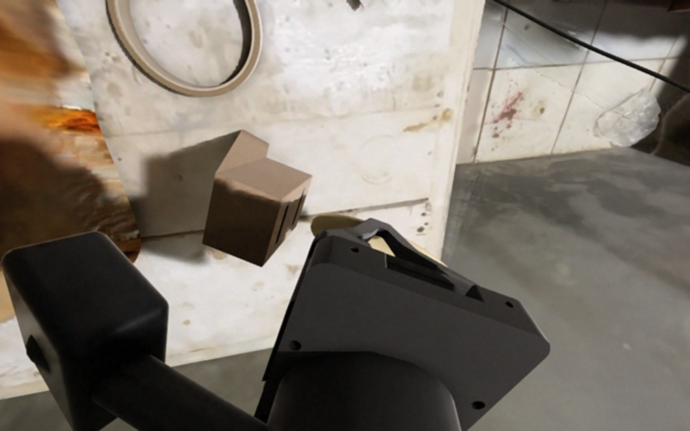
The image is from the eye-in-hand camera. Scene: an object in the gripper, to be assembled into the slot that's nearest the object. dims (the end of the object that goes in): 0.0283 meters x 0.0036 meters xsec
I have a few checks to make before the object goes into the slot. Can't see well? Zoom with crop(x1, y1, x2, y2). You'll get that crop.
crop(220, 160, 340, 280)
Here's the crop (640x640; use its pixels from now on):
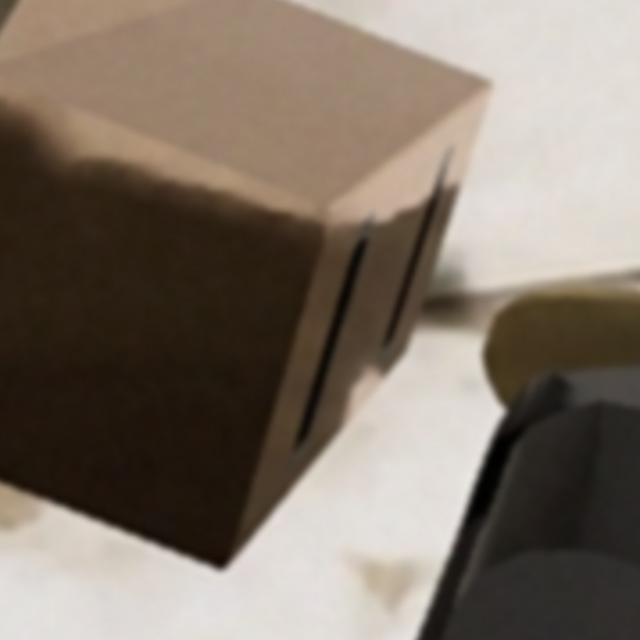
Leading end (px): [490, 331]
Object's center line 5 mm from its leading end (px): [527, 348]
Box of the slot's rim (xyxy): [291, 232, 369, 455]
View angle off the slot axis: 78°
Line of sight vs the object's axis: 81°
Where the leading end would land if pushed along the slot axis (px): [349, 275]
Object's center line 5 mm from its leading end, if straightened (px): [528, 346]
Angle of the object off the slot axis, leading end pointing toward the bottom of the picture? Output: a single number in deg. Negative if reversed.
-3
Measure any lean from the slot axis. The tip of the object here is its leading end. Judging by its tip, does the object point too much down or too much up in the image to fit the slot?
up
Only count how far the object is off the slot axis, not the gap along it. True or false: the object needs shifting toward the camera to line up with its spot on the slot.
False
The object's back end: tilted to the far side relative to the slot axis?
No
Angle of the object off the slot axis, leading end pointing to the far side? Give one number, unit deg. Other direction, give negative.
3
